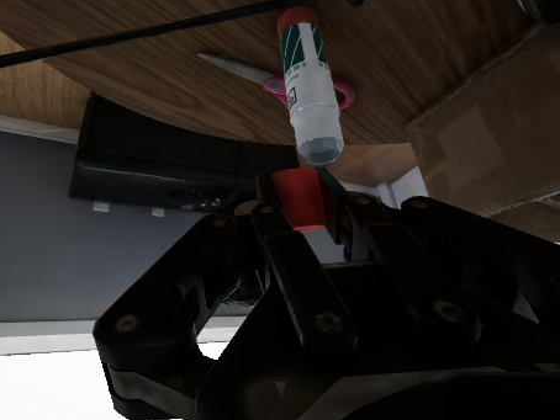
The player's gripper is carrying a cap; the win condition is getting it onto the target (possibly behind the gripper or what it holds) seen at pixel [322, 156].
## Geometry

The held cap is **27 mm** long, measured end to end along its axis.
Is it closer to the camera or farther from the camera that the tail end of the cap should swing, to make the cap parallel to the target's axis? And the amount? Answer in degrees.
Closer, 9°
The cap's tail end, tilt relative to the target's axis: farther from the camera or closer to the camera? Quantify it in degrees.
Farther, 9°
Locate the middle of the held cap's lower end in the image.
[291, 176]
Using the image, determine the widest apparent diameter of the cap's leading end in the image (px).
53 px
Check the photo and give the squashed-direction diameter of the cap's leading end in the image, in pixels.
15 px
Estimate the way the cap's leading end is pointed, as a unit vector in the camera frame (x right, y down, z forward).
[-0.09, -0.93, 0.35]
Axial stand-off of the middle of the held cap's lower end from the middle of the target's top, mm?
9.8 mm
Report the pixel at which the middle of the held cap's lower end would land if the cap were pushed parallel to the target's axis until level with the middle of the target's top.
[289, 159]
